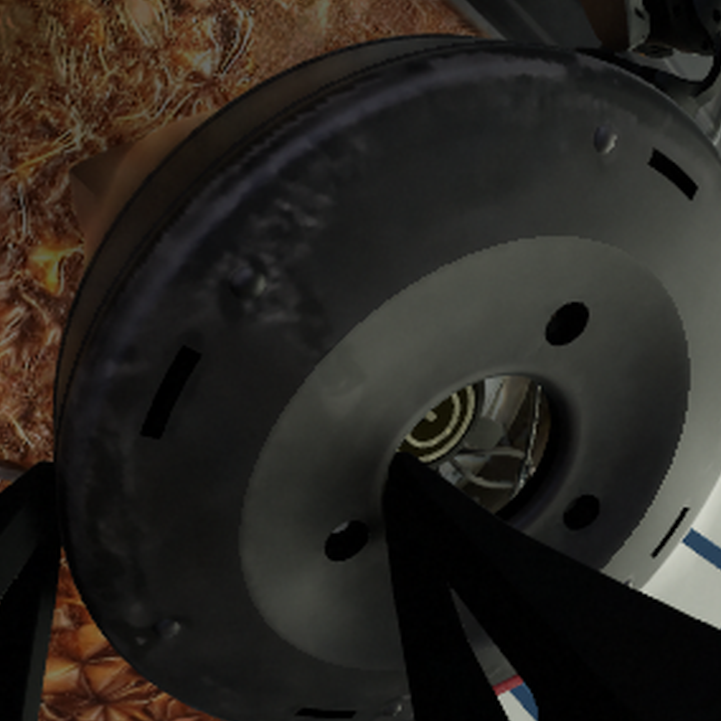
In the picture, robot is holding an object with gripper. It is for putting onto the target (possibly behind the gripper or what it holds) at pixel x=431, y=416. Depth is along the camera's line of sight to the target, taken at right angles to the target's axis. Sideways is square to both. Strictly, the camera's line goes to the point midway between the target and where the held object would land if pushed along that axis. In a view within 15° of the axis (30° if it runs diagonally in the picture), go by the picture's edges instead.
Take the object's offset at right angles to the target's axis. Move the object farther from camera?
Yes
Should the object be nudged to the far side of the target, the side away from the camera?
Yes
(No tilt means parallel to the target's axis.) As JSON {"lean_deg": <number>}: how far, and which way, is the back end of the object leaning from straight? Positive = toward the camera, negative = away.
{"lean_deg": 5}
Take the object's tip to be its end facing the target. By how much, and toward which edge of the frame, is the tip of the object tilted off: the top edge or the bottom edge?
7° toward the top edge
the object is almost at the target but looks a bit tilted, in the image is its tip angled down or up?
its tip is angled up.
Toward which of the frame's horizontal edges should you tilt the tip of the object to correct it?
Toward the bottom edge
